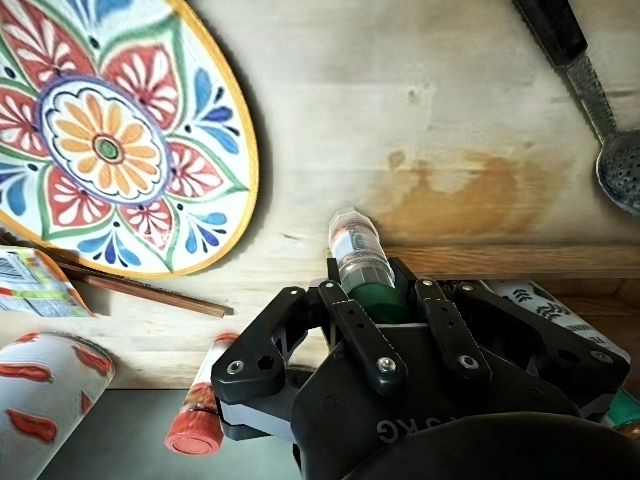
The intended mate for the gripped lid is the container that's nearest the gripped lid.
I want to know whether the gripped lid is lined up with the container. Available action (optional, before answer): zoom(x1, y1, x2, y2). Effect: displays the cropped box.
zoom(330, 250, 430, 350)
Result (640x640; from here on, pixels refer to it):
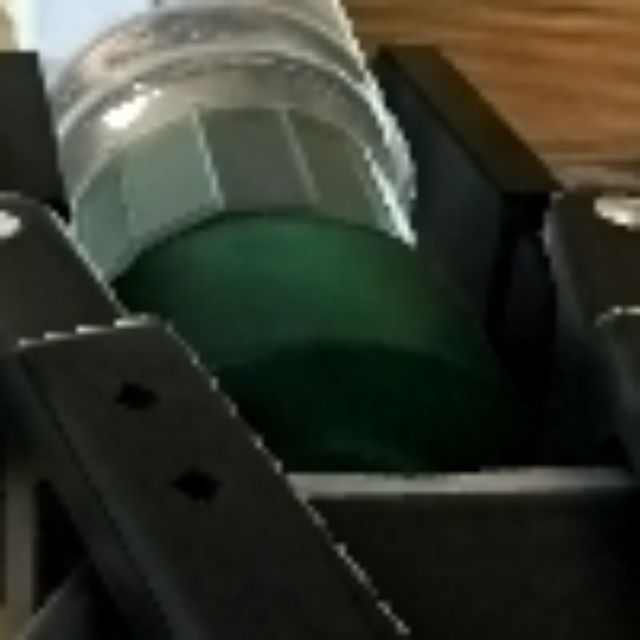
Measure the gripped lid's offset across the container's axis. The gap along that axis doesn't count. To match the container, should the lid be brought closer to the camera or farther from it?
Closer
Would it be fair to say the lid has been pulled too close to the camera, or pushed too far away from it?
pushed
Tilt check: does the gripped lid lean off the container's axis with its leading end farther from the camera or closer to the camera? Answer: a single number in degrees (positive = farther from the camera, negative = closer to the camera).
-1
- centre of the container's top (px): (257,332)
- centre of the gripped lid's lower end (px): (267,372)
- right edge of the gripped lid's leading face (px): (476,325)
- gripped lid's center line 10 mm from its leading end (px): (289,456)
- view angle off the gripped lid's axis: 48 deg
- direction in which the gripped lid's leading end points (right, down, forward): [0.00, -0.50, 0.87]
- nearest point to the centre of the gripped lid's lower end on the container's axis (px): (263,354)
